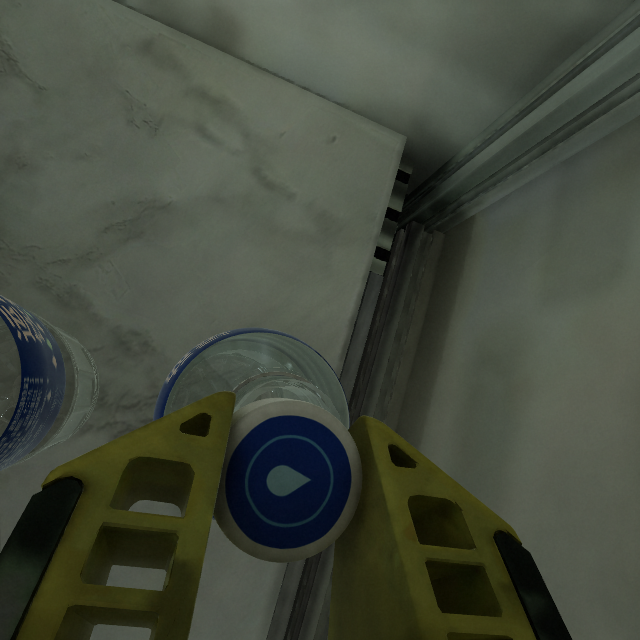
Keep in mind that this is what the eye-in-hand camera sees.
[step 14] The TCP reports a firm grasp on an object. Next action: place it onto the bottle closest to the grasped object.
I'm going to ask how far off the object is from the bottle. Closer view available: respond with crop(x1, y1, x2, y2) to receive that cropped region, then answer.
crop(130, 270, 440, 580)
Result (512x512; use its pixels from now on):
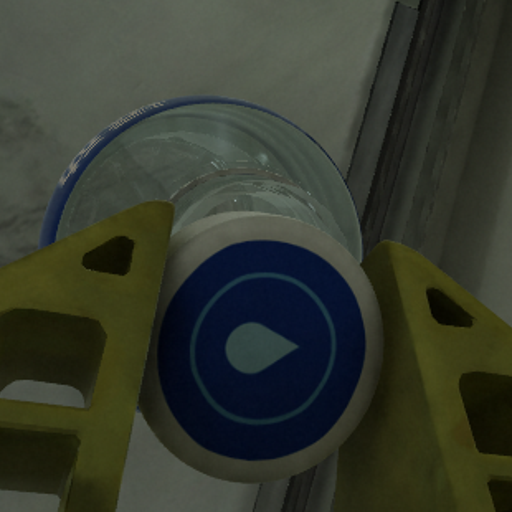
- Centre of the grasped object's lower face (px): (240, 328)
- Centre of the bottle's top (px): (262, 275)
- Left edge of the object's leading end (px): (121, 333)
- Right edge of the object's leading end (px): (351, 324)
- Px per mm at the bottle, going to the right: 7.1
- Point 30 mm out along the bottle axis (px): (324, 301)
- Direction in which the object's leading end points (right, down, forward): [-0.26, 0.14, 0.95]
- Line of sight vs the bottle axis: 13 degrees
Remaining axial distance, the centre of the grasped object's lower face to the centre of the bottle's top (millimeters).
Hard to tell from nearly end-on: probably 0 to 4 mm. A look from the side would settle it.
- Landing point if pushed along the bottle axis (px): (238, 326)
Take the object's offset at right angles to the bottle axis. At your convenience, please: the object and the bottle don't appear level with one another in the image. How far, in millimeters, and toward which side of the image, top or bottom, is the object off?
Toward the bottom, 6.6 mm
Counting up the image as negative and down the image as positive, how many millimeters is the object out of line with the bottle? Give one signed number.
+6.6 mm
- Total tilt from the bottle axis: 1 degree
